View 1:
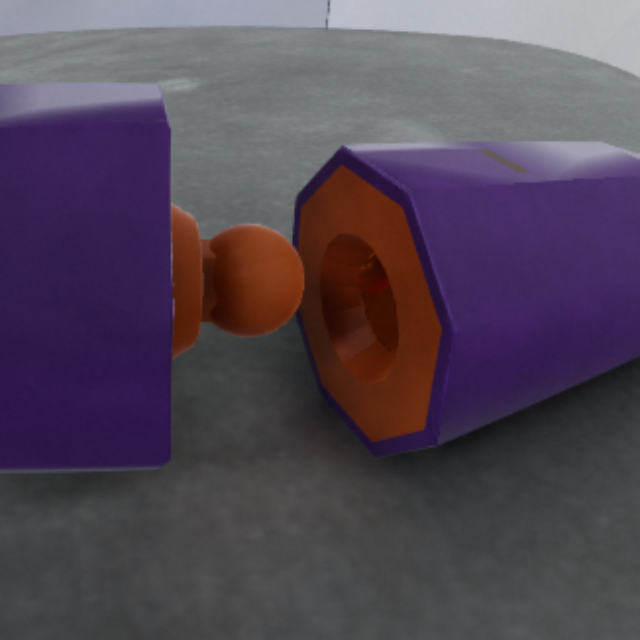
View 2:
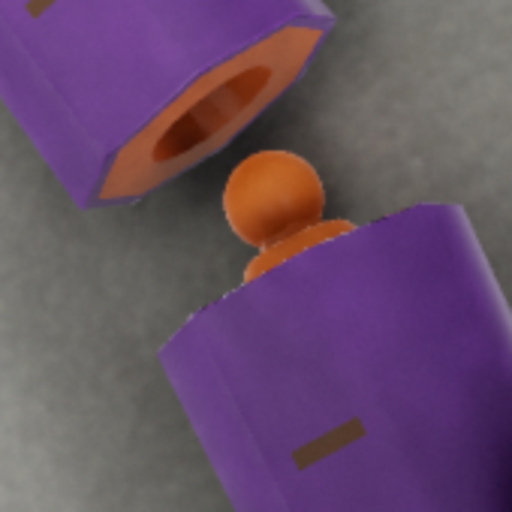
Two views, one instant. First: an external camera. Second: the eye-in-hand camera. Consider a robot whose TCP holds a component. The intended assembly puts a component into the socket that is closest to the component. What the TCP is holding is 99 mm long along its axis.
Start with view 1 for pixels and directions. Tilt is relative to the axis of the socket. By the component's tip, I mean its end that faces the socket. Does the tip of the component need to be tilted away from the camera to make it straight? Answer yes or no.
yes
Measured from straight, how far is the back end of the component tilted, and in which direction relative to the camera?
7°, away from the camera
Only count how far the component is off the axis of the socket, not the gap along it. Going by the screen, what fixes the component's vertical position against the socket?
Bring it lower
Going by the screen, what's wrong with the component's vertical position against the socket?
It's high
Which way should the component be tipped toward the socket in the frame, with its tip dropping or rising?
rising
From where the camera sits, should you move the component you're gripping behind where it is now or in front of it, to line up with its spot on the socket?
Behind
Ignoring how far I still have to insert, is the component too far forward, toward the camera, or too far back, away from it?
It's too far forward.
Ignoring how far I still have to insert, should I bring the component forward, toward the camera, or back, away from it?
I should bring it back.
